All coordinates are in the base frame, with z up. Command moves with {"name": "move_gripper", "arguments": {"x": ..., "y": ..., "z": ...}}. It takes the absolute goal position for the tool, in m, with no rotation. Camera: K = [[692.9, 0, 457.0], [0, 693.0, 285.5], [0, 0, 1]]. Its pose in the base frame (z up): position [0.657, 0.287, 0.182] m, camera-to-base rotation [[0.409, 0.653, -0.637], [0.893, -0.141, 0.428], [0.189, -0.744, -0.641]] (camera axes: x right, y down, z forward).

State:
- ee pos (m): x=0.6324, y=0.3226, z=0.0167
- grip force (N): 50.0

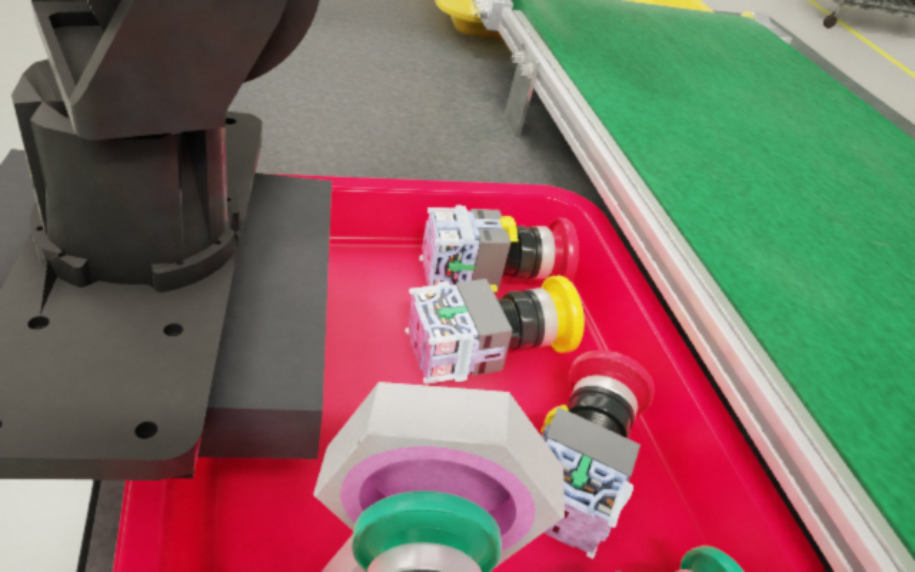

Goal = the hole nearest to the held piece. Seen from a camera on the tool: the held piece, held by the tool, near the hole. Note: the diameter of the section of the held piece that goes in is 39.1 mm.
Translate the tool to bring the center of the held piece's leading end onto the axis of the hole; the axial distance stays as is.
{"name": "move_gripper", "arguments": {"x": 0.6329, "y": 0.3235, "z": 0.0248}}
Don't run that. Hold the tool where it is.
{"name": "move_gripper", "arguments": {"x": 0.6324, "y": 0.3226, "z": 0.0167}}
